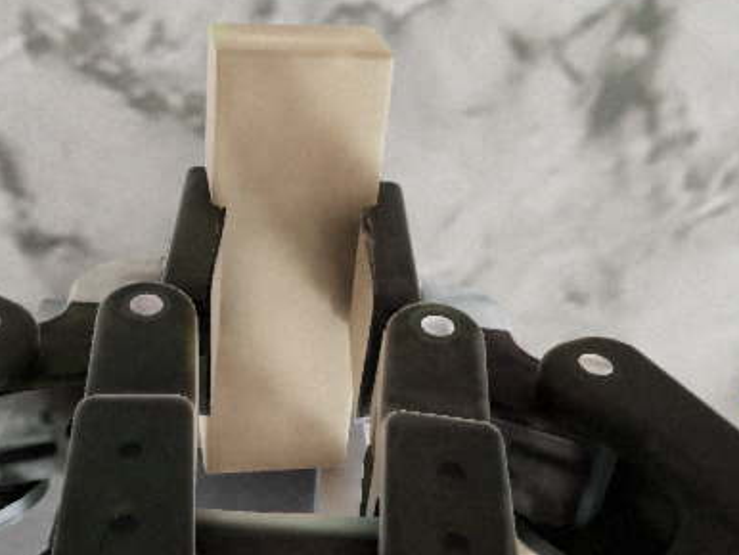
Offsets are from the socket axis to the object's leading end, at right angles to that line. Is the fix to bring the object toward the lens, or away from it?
Toward the lens, 8.6 mm.
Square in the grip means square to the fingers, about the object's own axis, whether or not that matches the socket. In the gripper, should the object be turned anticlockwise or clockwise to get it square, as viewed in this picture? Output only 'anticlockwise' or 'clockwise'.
clockwise
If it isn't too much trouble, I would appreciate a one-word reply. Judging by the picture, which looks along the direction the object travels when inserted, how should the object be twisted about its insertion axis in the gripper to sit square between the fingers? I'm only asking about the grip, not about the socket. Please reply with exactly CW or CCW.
CW
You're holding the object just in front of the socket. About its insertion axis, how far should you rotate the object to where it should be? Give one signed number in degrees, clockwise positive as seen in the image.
+8°
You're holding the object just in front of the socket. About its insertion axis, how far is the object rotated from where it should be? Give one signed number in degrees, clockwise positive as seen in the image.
-8°
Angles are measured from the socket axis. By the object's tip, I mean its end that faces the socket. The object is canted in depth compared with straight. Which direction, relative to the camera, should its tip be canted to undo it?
Away from the camera
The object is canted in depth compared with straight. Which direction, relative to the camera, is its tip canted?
Toward the camera
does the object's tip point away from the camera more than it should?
no
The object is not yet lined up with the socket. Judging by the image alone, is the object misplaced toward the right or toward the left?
Toward the right
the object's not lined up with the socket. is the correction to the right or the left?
to the left
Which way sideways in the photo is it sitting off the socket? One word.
right
